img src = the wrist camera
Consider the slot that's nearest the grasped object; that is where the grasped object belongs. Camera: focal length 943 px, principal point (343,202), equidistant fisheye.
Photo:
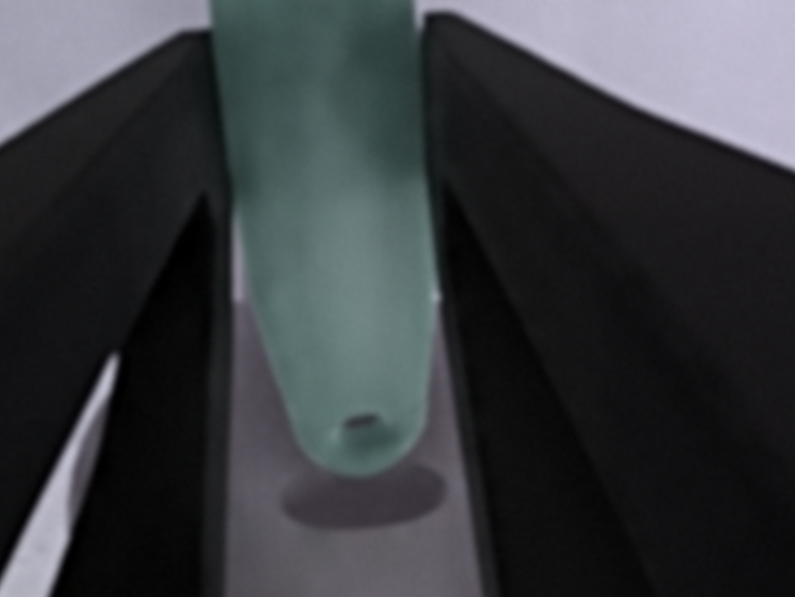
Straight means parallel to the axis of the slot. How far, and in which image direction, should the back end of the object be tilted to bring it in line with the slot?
12° to the right
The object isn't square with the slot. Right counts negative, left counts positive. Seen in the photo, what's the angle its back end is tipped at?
12°
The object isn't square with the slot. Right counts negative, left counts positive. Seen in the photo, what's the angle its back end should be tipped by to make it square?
-12°
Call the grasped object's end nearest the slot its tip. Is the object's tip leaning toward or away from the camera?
It's leaning toward the camera.
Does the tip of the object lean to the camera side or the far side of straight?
It leans to the camera side, by 7°.
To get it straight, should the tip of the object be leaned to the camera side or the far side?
Lean it 7° to the far side.
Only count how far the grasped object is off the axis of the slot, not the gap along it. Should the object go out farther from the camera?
No
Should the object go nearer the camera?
Yes
